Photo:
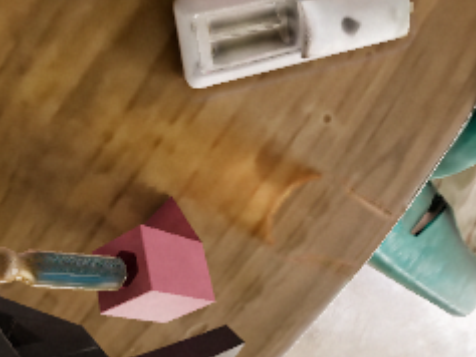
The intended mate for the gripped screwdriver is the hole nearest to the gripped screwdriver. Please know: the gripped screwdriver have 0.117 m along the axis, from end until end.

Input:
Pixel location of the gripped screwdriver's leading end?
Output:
[120, 273]
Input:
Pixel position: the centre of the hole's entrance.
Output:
[123, 269]
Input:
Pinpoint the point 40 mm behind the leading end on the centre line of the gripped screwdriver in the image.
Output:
[26, 267]
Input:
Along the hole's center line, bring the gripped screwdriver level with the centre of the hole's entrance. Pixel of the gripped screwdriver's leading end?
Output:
[123, 274]
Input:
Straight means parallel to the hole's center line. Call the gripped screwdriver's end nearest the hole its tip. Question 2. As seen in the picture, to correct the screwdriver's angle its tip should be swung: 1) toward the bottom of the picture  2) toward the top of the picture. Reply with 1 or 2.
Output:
1
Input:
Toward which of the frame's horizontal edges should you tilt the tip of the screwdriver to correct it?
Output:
Toward the bottom edge
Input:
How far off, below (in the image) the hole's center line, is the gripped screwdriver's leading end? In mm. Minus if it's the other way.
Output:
2.1
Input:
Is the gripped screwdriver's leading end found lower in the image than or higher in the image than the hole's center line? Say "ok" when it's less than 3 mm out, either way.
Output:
ok
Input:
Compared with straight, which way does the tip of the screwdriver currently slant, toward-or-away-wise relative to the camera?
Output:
Toward the camera
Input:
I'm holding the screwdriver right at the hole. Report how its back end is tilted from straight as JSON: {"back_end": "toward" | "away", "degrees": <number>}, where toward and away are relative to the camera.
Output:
{"back_end": "away", "degrees": 7}
